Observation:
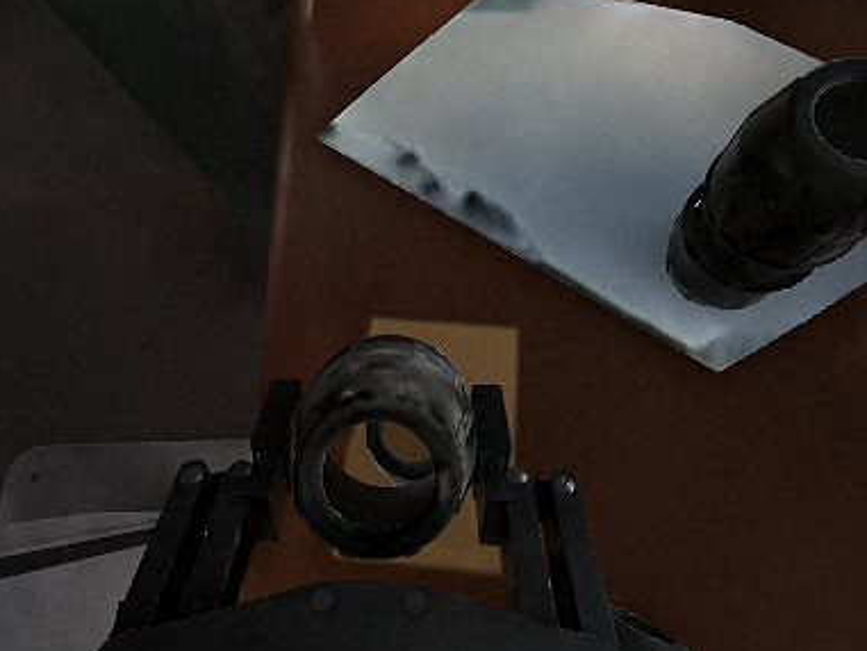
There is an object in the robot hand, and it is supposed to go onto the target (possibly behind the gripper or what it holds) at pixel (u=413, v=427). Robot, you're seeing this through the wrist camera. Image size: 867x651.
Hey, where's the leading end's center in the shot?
(389, 416)
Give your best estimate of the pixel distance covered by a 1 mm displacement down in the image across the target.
3.0
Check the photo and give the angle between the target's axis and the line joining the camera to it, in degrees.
10°
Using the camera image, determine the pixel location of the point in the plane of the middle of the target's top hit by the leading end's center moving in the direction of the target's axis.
(413, 425)
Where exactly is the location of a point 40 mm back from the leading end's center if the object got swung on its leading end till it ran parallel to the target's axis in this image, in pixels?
(351, 403)
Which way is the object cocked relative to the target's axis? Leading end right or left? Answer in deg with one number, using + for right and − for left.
-9
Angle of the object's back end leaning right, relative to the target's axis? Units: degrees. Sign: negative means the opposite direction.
9
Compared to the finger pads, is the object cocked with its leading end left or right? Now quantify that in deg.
0°
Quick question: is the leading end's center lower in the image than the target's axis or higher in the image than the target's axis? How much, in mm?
higher, 0.8 mm
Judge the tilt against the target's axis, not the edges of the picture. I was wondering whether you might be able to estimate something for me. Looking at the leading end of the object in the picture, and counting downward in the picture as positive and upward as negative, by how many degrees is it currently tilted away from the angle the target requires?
-19°
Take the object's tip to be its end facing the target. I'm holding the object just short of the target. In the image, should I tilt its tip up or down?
Down
